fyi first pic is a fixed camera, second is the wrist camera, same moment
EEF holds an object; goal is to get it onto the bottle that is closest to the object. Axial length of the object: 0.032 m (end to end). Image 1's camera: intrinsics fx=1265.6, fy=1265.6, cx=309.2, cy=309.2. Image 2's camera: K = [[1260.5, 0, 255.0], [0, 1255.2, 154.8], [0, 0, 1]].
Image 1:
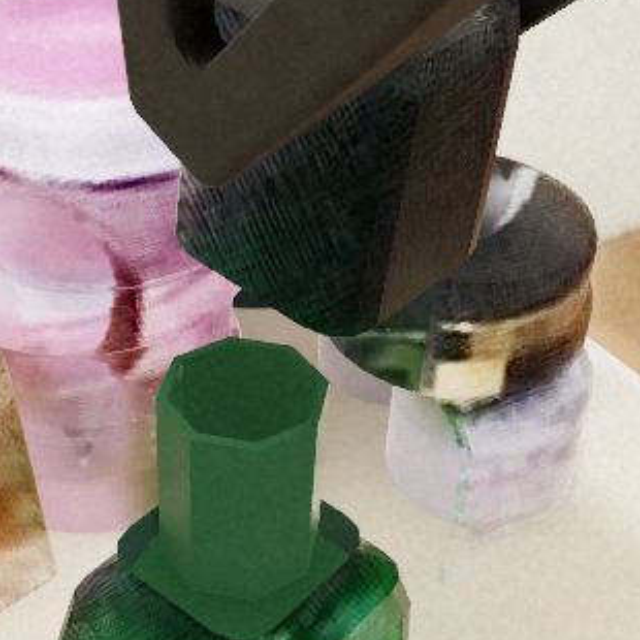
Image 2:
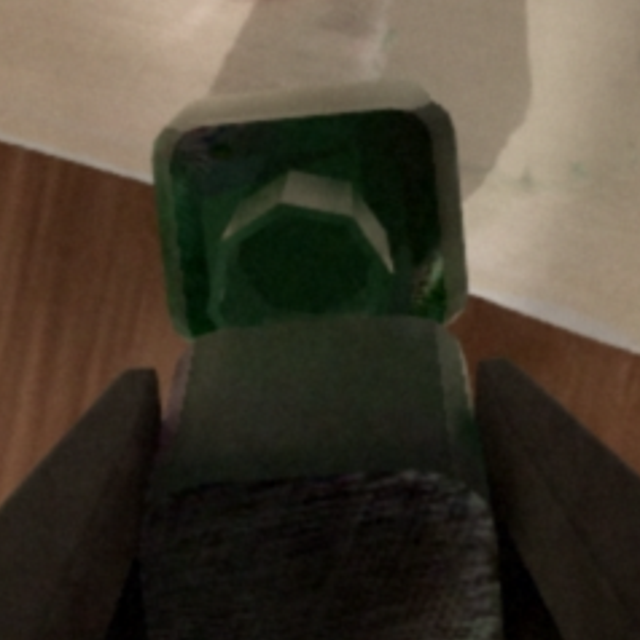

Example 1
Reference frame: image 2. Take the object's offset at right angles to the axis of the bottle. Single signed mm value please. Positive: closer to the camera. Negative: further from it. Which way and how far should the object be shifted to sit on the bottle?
9.6

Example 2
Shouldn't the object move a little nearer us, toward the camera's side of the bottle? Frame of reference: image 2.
Yes

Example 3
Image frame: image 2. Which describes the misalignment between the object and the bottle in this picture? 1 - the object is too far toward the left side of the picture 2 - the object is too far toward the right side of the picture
2

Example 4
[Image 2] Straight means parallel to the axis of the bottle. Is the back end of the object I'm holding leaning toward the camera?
No.

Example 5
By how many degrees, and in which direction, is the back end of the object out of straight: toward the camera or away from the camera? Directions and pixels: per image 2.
4.5°, away from the camera

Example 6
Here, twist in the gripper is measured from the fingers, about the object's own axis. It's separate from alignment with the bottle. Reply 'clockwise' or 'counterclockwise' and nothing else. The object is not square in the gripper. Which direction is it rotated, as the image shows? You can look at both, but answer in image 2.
counterclockwise

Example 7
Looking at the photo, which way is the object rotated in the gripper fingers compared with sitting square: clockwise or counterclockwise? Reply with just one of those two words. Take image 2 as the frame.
counterclockwise
